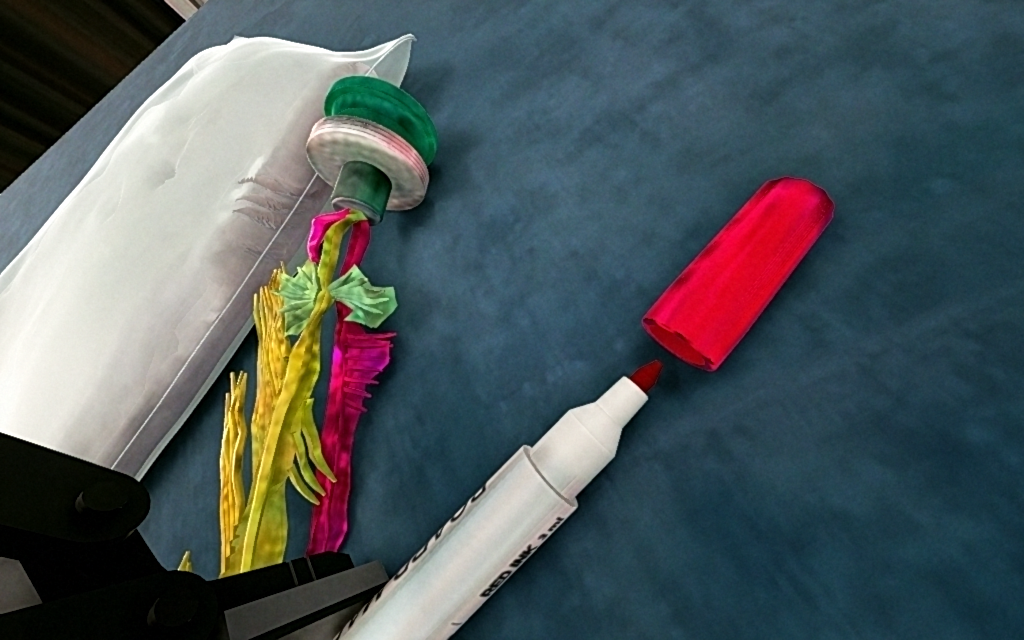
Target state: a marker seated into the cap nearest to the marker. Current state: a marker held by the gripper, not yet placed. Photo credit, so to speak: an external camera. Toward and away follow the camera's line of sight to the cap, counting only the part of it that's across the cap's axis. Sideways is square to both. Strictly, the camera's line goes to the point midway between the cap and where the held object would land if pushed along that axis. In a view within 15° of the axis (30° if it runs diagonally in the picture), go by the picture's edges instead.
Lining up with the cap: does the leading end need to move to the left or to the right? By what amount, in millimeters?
0 mm

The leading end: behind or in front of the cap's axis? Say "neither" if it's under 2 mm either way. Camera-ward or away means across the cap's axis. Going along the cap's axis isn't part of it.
neither

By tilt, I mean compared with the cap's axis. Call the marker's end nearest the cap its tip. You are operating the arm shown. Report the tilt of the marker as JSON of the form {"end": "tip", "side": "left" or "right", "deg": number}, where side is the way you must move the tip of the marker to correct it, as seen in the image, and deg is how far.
{"end": "tip", "side": "left", "deg": 4.3}

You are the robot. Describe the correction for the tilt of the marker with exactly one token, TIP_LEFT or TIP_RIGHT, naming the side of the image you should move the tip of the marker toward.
TIP_LEFT
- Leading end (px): [659, 362]
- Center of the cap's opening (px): [676, 344]
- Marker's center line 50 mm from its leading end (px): [488, 537]
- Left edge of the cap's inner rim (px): [649, 326]
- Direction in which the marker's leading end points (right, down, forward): [0.70, -0.71, 0.01]
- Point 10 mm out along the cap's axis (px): [644, 382]
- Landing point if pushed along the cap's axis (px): [675, 344]
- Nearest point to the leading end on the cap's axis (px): [660, 363]
